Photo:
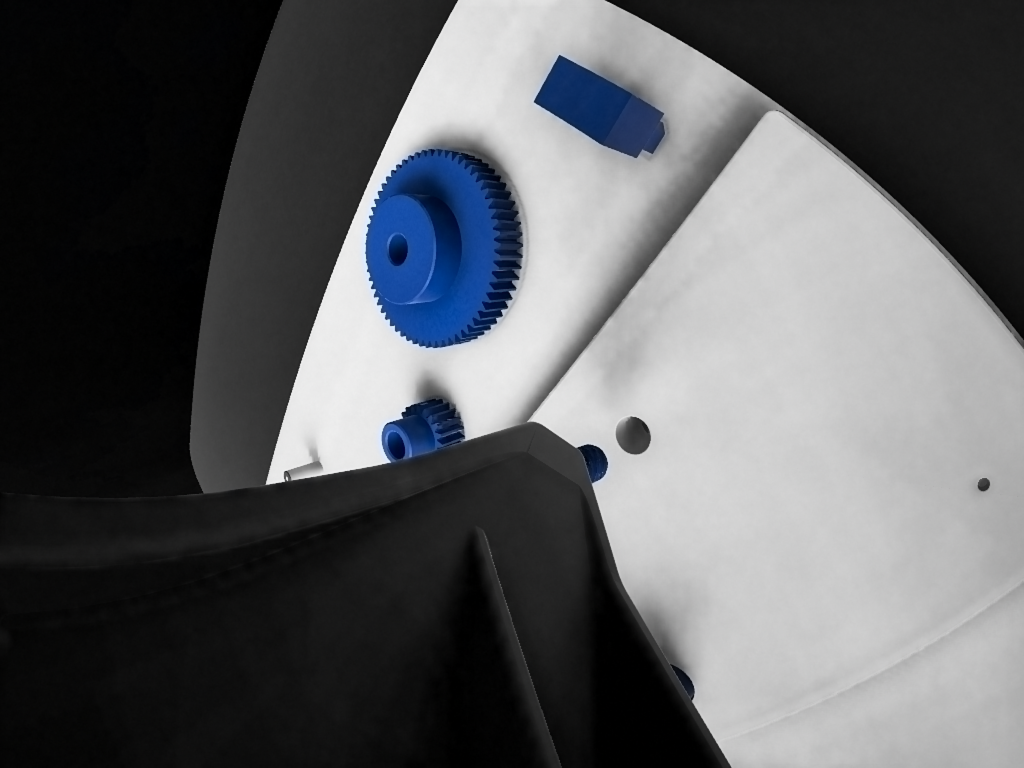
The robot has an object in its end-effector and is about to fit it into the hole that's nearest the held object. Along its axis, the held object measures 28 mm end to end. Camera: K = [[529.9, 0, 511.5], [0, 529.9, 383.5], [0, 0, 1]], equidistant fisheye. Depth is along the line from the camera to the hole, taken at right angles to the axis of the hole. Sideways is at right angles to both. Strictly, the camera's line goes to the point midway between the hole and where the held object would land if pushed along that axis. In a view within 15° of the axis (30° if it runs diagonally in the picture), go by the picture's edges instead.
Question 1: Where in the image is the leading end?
(590, 463)
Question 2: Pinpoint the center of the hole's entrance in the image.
(632, 435)
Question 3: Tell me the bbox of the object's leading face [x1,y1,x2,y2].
[572, 444, 608, 481]
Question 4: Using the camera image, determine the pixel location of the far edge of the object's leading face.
(574, 471)
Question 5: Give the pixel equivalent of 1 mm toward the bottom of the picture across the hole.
4.3
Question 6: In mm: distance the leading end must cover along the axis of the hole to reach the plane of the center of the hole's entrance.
15 mm
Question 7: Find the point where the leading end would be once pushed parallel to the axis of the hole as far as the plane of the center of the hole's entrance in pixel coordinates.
(622, 443)
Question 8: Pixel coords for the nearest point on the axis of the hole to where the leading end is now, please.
(600, 454)
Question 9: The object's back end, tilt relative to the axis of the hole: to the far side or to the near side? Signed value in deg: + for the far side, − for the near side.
-13
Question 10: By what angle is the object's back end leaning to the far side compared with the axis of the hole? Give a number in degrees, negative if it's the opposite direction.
-13
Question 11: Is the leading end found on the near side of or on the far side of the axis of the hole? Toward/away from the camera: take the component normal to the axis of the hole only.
Far side
